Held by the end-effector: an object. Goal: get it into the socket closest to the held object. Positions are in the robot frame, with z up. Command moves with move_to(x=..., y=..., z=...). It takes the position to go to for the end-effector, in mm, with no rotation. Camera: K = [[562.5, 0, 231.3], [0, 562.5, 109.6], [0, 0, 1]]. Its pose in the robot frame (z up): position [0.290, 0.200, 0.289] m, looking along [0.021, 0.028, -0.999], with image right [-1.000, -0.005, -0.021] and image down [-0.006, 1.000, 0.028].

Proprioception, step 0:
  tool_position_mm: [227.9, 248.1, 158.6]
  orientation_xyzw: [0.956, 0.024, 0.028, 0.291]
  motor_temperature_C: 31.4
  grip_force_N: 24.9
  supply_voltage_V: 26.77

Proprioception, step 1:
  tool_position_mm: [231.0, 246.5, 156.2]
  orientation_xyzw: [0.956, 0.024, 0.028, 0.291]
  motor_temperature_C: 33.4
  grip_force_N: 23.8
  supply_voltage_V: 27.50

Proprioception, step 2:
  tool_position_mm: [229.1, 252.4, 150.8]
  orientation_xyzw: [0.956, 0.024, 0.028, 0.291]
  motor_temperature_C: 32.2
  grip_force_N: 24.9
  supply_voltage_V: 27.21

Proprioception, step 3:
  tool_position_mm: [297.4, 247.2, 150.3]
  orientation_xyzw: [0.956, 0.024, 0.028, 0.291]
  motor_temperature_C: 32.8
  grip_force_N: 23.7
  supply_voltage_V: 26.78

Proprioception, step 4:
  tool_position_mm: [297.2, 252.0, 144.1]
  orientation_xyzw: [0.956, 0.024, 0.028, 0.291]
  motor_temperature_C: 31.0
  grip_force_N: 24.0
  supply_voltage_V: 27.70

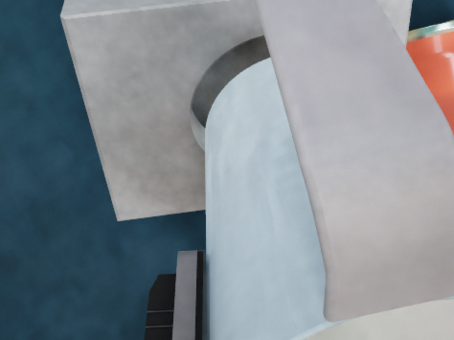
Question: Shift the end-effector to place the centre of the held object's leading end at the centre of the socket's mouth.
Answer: move_to(x=301.4, y=246.9, z=136.3)
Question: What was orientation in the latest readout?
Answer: [0.956, 0.024, 0.028, 0.291]
